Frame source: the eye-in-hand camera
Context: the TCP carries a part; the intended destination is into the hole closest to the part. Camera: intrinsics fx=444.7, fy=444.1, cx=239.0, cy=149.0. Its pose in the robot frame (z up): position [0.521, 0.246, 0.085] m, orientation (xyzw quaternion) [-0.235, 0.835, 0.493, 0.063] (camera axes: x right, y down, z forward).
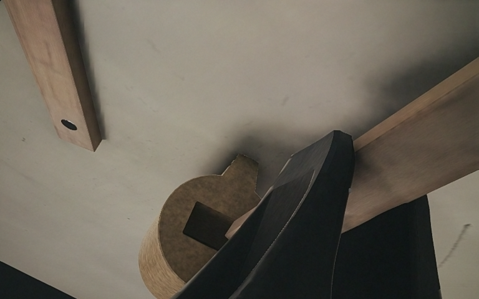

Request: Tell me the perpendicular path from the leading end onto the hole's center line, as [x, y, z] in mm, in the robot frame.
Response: [10.1, 0.0, -1.5]

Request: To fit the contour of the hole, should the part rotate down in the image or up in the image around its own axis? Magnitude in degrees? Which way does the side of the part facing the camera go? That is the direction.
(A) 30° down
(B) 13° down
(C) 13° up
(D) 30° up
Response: B

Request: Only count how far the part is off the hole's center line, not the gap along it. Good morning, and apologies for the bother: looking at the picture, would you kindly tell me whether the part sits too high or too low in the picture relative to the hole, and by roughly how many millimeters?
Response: Too low, by 5.1 mm

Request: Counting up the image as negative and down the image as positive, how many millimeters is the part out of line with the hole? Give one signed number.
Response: +5.1 mm

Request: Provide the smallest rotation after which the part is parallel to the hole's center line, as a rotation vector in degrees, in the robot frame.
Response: [-9, 0, 8]

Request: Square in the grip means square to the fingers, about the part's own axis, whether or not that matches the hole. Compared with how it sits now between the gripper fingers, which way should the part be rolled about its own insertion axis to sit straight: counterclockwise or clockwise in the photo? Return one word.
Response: counterclockwise

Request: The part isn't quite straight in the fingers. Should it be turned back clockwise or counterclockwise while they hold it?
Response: It should be turned back counterclockwise, 13 degrees.

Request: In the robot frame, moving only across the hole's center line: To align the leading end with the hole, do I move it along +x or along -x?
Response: +x

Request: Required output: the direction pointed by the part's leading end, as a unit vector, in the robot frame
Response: [0.14, 0.98, 0.16]

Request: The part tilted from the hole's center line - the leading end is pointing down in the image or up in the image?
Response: Down

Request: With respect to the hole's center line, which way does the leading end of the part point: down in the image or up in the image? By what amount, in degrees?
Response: Down, 6°

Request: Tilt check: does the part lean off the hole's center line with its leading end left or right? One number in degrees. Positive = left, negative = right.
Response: 11

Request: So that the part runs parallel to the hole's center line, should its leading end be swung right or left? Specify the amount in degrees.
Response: Right, 11°
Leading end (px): (248, 245)
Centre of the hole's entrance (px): (219, 231)
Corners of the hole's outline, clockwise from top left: (196, 200), (255, 229), (242, 263), (181, 233)
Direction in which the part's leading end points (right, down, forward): [-0.50, 0.45, 0.74]
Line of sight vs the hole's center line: 22°
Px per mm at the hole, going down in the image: 2.9
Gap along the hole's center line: 4.6 mm
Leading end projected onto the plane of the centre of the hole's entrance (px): (243, 248)
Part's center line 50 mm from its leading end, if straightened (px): (320, 200)
